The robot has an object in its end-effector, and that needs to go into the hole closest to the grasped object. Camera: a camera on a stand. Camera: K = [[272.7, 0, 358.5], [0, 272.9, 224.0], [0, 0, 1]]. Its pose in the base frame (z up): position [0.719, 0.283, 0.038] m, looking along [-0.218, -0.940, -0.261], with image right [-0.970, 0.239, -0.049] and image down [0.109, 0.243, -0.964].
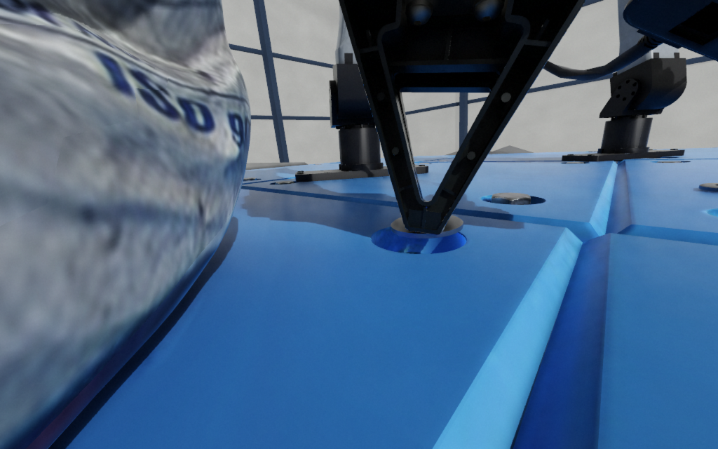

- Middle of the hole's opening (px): [417, 237]
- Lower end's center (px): [426, 227]
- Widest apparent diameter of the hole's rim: 96 px
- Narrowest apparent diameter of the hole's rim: 29 px
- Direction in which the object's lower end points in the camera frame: [0.11, 0.96, 0.26]
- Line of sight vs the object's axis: 73°
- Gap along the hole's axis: 4 mm
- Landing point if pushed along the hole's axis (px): [425, 236]
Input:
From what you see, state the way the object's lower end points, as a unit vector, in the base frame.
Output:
[-0.05, 0.01, -1.00]
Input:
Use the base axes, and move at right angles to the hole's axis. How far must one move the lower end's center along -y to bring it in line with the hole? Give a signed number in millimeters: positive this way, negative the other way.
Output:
1
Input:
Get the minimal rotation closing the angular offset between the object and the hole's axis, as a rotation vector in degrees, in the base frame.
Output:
[-1, -3, 0]
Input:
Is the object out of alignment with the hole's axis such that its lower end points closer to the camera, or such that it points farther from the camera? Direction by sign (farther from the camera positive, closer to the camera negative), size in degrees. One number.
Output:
1
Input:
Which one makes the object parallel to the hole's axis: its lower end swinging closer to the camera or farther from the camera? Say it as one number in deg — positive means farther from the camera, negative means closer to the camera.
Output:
-1
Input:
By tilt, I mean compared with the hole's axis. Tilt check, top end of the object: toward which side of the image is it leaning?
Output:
Left
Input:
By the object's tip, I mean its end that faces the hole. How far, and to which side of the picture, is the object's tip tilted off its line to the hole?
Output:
3° to the right
